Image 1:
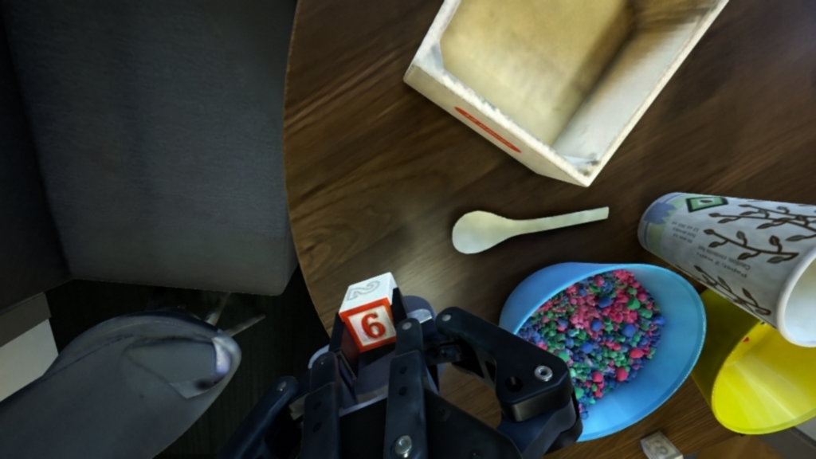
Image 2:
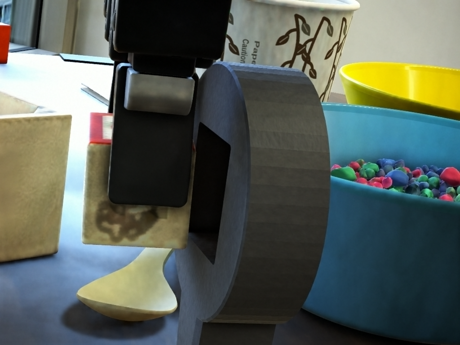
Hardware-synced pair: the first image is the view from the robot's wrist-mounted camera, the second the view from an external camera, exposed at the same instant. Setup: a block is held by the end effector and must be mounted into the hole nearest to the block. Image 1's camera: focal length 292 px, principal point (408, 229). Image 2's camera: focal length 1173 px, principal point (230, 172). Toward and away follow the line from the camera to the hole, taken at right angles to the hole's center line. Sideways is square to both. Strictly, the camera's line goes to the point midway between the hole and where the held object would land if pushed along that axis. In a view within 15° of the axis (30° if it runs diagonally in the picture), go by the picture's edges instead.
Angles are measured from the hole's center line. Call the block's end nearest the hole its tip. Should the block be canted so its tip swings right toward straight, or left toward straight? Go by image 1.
Right
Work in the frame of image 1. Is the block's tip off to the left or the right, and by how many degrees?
The left, 10°
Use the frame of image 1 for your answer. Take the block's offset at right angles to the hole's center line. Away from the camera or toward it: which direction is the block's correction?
Away from the camera.
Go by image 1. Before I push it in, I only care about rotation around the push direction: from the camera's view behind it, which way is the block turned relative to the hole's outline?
Clockwise
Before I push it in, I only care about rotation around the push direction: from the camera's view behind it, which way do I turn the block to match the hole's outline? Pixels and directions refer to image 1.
Counterclockwise
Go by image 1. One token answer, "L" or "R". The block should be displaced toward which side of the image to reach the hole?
L
